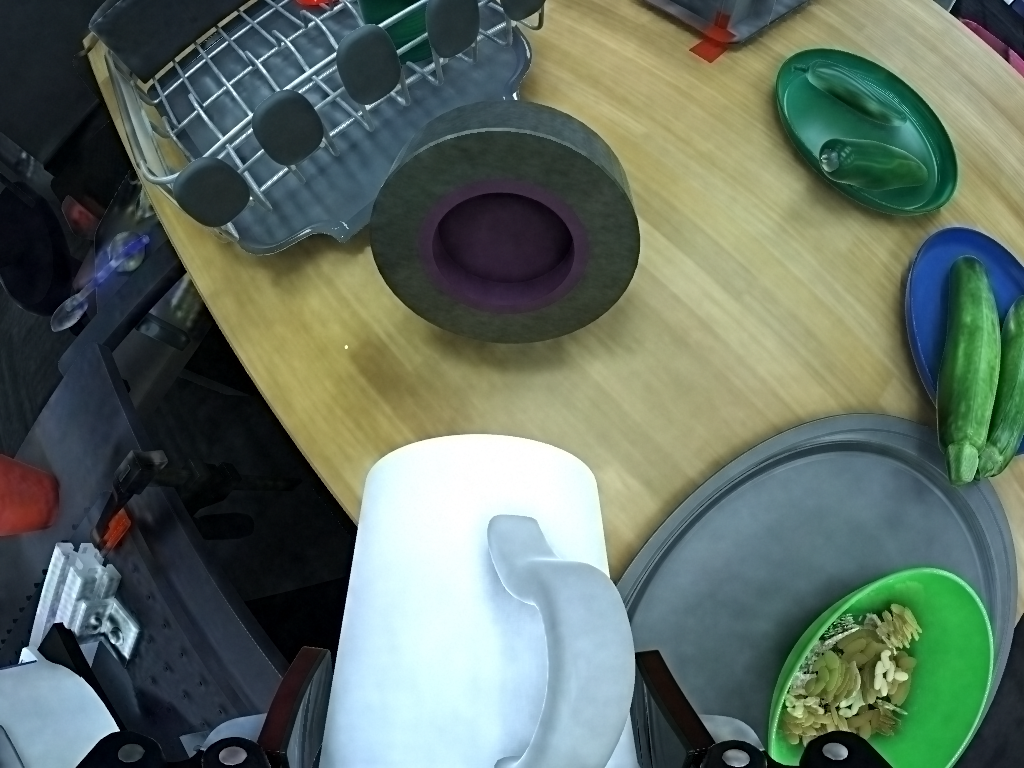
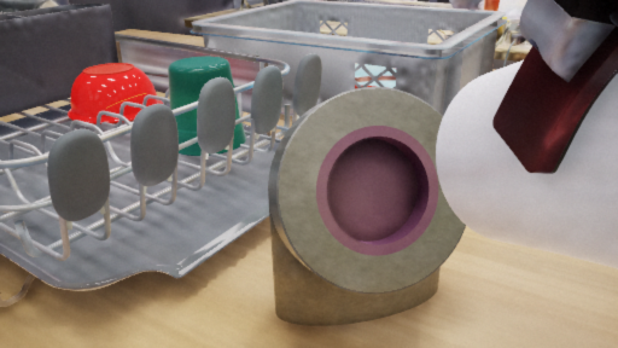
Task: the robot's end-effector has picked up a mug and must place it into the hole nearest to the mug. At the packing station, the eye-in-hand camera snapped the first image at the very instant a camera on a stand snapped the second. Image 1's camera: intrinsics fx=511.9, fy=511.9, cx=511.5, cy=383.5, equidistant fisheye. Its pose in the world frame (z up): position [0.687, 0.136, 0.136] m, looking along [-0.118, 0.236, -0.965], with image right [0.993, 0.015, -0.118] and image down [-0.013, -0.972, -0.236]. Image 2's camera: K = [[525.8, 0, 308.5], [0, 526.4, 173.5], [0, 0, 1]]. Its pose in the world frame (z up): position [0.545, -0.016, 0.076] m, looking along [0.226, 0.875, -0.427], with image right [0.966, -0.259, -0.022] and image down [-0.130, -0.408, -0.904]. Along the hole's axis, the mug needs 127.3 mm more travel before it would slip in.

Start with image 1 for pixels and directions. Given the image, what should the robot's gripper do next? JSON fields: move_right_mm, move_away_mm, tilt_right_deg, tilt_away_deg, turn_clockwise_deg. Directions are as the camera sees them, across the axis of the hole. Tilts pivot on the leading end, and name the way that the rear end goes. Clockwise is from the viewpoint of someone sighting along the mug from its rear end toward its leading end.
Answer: {"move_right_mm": -1.8, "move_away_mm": 17.4, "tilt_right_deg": -5, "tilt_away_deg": 2, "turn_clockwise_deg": 0}
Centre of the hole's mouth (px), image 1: [502, 253]
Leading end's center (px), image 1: [480, 495]
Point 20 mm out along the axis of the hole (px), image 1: [499, 281]
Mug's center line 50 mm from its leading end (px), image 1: [480, 678]
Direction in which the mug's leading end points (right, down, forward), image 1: [-0.02, -0.78, 0.62]
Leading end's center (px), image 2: [509, 156]
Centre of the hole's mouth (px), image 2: [379, 190]
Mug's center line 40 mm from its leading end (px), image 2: [599, 149]
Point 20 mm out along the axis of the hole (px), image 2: [391, 191]
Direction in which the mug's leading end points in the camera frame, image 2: [-0.31, 0.02, 0.95]
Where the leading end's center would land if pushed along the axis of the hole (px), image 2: [383, 162]
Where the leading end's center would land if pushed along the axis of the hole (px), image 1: [510, 223]
